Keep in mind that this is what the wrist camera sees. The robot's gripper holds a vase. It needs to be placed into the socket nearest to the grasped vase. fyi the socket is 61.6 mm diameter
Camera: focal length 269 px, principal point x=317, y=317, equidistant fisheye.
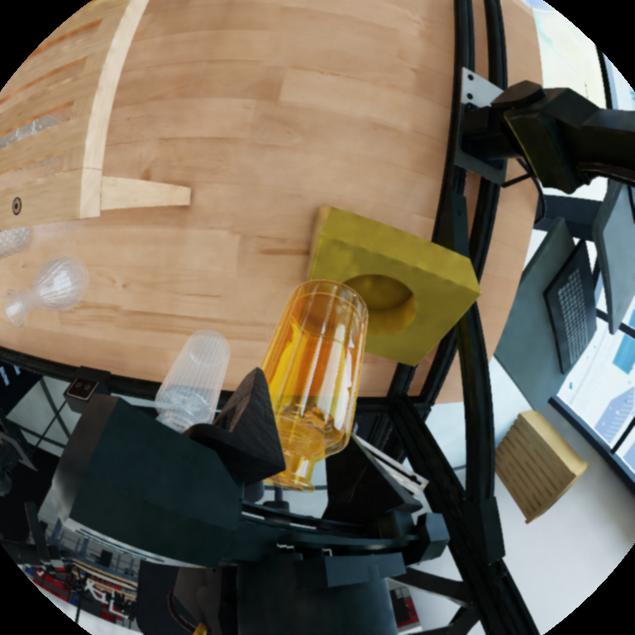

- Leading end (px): x=327, y=309
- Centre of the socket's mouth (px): x=374, y=308
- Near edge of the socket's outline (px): x=383, y=275
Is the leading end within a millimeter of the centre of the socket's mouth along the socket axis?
Yes
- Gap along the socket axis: 1 mm
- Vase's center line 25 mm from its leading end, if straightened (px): x=320, y=335
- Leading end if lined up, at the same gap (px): x=374, y=309
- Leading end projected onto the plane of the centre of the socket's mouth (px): x=328, y=308
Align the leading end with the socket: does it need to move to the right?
Yes
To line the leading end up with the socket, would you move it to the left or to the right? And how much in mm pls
Right, 33 mm
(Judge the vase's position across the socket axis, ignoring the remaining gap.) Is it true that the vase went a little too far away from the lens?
Yes
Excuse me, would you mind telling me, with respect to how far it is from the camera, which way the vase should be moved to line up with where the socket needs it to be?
Nearer the camera
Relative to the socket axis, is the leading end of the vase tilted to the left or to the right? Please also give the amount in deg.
0.0 degrees
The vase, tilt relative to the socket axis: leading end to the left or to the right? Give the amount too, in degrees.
0.0 degrees
